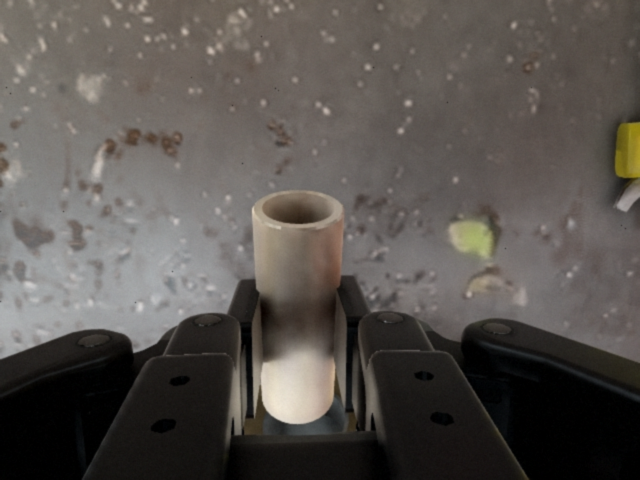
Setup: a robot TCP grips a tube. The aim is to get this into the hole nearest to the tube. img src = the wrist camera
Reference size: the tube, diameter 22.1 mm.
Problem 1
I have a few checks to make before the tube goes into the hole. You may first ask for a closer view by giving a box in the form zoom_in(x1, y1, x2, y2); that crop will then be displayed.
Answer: zoom_in(110, 130, 460, 480)
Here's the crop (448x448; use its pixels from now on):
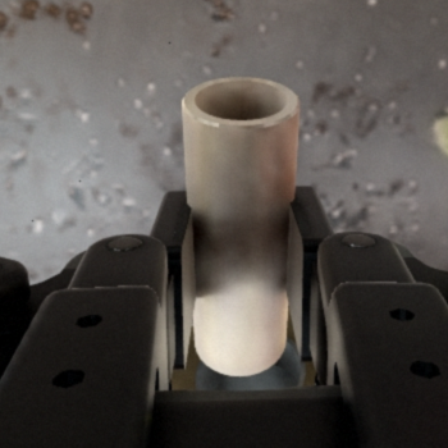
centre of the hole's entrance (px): [250, 371]
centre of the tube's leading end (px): [240, 338]
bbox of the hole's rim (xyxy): [200, 331, 300, 417]
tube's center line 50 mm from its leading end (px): [241, 163]
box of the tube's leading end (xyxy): [194, 305, 286, 378]
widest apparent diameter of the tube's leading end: 92 px
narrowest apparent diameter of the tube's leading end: 73 px
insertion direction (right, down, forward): [0.11, 0.86, 0.50]
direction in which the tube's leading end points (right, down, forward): [-0.03, 0.87, 0.49]
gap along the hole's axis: 12.3 mm
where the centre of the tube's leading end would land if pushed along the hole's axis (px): [246, 372]
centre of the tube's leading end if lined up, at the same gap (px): [244, 338]
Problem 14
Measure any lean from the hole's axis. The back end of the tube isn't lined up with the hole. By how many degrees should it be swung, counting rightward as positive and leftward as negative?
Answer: -7.7°
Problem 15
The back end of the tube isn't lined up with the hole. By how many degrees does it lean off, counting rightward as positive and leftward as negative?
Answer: +7.7°
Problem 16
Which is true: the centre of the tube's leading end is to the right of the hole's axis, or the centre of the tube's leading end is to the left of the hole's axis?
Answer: left
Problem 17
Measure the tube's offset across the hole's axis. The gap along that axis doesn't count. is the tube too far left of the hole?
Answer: yes
